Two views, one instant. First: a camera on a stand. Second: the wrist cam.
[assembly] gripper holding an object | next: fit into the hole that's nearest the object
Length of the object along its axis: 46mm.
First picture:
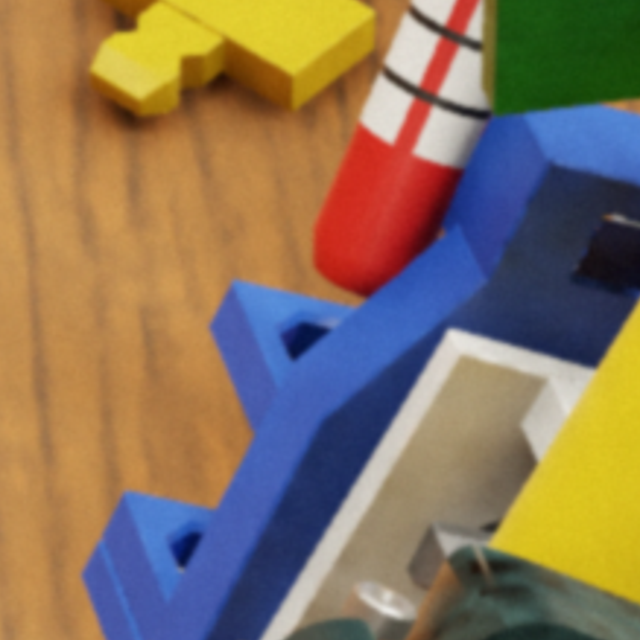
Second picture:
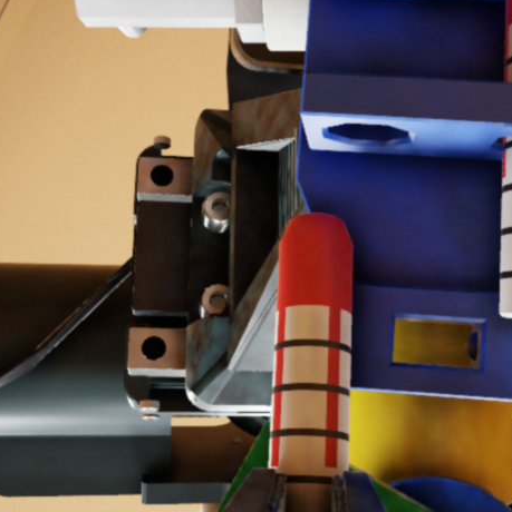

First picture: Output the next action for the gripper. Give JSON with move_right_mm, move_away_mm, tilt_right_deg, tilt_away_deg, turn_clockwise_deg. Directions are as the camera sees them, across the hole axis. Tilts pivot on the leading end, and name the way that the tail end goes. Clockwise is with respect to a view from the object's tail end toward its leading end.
{"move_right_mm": 2.1, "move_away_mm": 7.9, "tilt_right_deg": 5, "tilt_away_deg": -13, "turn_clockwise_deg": 0}
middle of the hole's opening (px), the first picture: [343, 357]
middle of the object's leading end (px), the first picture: [352, 283]
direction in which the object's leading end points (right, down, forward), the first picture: [-0.39, 0.90, 0.21]
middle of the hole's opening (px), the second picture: [368, 134]
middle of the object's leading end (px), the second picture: [317, 221]
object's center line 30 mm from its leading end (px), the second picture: [308, 470]
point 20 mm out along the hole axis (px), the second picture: [359, 303]
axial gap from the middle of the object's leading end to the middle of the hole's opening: 9.8 mm
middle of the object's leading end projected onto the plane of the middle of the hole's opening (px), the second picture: [321, 143]
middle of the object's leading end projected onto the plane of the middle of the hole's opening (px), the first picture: [297, 385]
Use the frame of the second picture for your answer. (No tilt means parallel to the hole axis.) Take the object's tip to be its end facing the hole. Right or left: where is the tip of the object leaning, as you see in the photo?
left
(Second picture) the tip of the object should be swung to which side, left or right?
right
